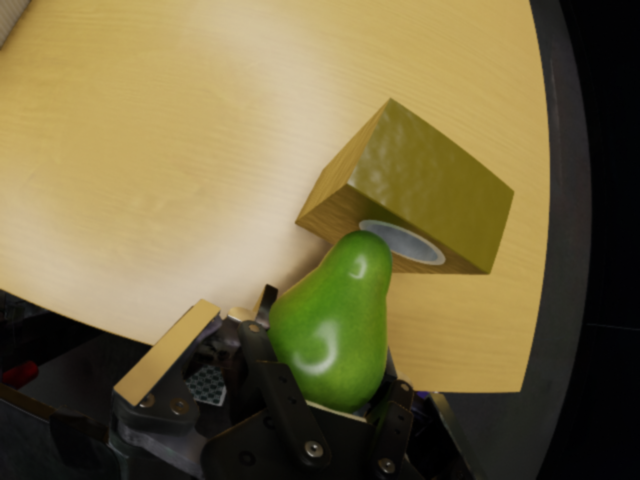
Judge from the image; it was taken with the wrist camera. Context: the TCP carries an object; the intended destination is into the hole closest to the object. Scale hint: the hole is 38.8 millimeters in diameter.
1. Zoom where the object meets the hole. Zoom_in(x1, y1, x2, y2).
zoom_in(170, 170, 480, 480)
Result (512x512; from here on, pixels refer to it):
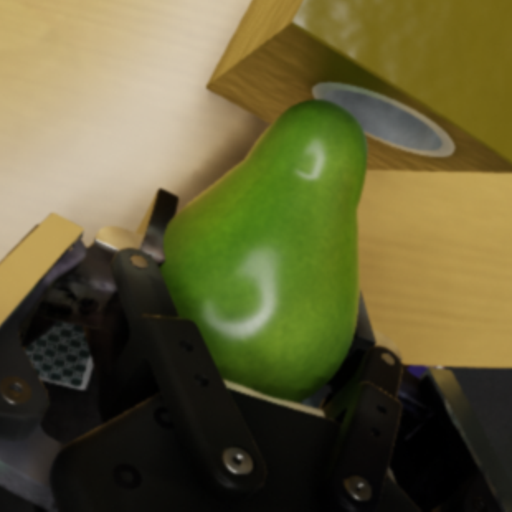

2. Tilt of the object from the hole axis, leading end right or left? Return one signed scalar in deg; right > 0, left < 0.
-1

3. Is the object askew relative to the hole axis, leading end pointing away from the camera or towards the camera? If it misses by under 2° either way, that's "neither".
neither

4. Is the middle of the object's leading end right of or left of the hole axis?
left

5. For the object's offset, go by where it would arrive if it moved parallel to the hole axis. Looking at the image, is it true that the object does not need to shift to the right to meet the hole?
No

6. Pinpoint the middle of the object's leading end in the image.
(335, 107)

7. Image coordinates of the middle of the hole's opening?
(382, 121)

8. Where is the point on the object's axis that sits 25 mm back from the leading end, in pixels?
(303, 179)

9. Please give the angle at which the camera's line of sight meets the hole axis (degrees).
74

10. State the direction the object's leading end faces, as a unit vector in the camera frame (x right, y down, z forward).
[0.43, -0.88, 0.20]

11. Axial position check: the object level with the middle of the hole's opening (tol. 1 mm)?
yes

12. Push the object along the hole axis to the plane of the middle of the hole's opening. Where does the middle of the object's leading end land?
(336, 106)
